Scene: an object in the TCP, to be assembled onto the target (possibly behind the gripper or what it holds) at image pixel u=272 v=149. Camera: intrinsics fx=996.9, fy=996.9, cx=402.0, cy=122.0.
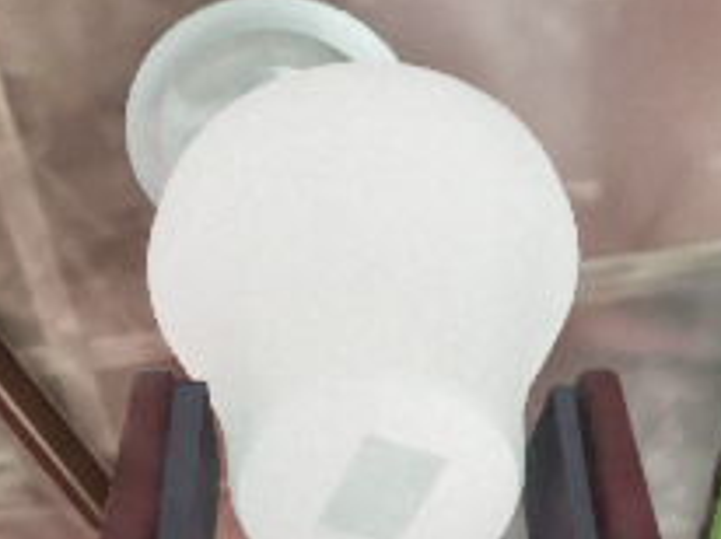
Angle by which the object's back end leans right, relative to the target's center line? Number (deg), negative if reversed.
1
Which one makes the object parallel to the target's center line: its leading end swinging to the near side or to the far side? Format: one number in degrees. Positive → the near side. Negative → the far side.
-1
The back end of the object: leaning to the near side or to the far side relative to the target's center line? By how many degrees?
1 degree to the far side
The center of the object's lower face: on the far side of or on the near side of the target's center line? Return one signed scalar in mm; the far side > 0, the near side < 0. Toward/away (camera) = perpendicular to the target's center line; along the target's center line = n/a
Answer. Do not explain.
0.6
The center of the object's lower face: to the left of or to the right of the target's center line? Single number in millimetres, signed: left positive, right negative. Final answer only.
-14.8
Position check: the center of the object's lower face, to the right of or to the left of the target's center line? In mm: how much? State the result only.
14.8 mm right
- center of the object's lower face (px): (364, 246)
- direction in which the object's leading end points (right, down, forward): [-0.07, -0.42, 0.91]
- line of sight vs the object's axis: 32 degrees
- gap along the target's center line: 29.8 mm
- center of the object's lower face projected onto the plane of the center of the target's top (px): (360, 156)
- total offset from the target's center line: 14.8 mm
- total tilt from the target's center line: 1 degree
